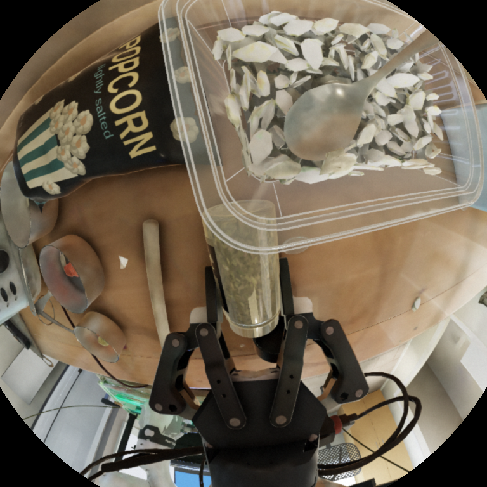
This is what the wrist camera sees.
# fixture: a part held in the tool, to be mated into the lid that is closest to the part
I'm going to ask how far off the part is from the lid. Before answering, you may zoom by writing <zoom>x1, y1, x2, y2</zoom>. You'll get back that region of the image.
<zoom>180, 210, 350, 380</zoom>
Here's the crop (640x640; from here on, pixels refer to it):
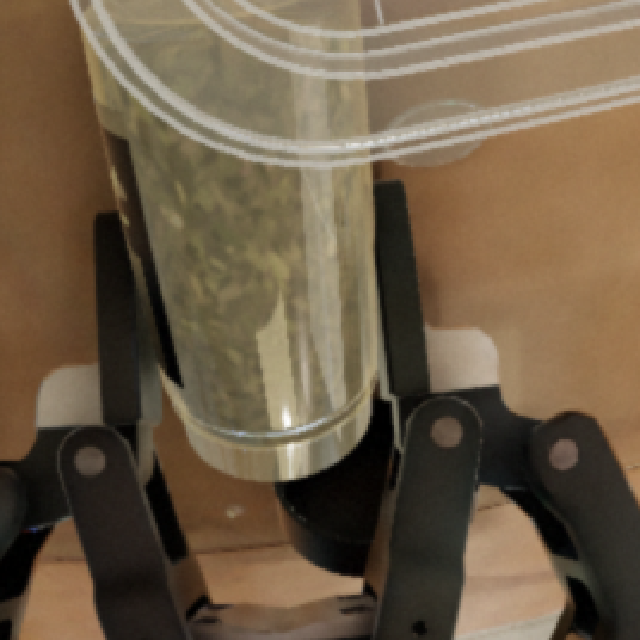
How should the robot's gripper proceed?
Tilt the part's rear end 4° farther from the camera, pivoting on its leading end. Shift the part 20 mm right and 3 mm closer to the camera. Then push it straight in.
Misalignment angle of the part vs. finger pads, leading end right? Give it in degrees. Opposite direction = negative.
+1
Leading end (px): (277, 410)
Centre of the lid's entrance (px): (377, 464)
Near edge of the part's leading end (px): (278, 481)
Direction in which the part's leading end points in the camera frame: [0.13, 0.91, 0.39]
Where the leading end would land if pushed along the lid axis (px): (284, 464)
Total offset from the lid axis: 20 mm
